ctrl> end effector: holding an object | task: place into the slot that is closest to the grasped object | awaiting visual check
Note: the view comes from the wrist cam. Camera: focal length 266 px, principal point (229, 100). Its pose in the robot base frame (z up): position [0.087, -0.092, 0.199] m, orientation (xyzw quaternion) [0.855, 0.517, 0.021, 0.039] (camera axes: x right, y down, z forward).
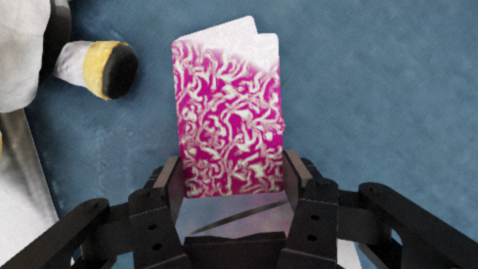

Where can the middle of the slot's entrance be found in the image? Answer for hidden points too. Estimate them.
(241, 215)
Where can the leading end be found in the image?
(234, 195)
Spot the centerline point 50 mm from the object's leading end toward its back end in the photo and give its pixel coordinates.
(228, 106)
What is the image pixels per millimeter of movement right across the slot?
1.8
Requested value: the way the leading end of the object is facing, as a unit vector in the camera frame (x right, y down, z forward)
[0.06, 0.99, 0.08]
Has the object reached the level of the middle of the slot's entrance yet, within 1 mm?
No
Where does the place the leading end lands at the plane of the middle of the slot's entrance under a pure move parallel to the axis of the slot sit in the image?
(241, 214)
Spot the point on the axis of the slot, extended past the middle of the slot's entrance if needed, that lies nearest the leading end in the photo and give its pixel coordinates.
(234, 195)
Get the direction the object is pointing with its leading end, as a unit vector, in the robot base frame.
[0.91, -0.41, 0.01]
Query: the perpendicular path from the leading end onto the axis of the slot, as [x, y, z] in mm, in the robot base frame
[0.0, 0.3, 0.8]
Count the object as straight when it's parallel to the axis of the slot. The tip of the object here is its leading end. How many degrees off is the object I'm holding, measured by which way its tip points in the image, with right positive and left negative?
-15°
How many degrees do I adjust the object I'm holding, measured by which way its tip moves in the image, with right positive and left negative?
15°
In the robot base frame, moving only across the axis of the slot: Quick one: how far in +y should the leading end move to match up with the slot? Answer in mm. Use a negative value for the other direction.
0.3
